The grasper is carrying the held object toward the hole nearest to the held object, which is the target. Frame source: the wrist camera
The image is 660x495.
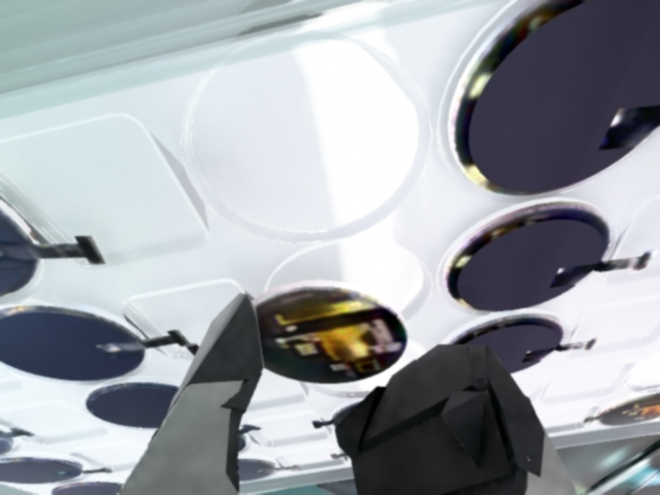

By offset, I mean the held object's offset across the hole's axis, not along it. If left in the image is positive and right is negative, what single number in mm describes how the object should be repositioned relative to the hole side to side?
-8.0 mm
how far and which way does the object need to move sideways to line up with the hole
8.0 mm right
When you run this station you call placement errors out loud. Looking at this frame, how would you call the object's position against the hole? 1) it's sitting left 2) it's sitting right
1
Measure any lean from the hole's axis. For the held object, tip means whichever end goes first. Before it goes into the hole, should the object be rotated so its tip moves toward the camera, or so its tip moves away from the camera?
It should be rotated so its tip moves toward the camera.
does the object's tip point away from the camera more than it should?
yes
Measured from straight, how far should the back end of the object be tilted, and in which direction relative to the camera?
4°, away from the camera
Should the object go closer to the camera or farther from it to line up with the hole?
Farther
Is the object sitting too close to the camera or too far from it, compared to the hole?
Too close
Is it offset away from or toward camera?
Toward
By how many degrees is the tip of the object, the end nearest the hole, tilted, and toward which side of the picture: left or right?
7° to the right
